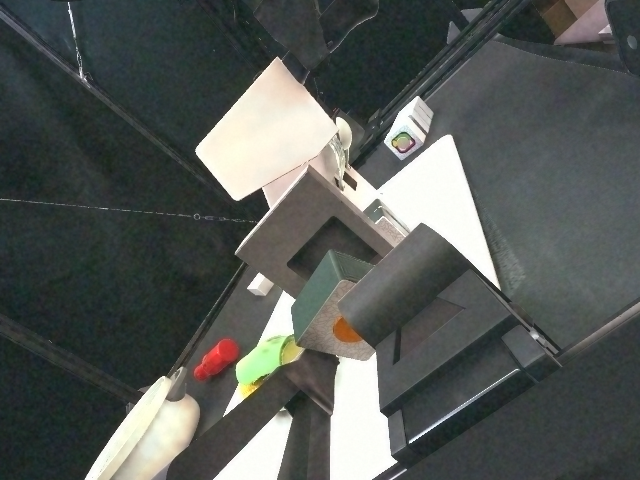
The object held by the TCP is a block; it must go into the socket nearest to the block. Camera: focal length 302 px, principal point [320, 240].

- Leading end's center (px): [342, 290]
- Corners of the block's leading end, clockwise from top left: [329, 245], [395, 272], [352, 326], [288, 308]
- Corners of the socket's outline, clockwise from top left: [333, 214], [386, 260], [337, 304], [285, 264]
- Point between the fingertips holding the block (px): [357, 310]
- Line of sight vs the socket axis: 27.0 degrees
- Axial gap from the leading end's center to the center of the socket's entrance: 25.9 mm
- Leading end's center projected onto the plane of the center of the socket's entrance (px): [340, 264]
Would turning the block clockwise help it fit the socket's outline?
Yes.
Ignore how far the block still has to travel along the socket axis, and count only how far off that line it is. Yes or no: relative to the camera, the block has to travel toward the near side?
Yes
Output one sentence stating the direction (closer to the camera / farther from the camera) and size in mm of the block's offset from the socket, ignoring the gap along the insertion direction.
The block is 1.1 mm farther from the camera.
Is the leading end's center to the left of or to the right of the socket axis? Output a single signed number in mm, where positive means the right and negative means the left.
2.4
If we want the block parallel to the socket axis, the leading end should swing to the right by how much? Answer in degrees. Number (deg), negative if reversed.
11.0
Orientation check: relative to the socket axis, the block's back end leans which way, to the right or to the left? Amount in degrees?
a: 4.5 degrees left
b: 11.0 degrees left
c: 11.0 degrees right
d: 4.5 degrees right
c
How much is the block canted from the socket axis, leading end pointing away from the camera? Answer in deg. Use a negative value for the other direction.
-10.5
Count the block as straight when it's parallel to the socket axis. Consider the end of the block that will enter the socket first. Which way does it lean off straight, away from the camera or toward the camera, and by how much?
Toward the camera, 10.5°
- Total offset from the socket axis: 2.7 mm
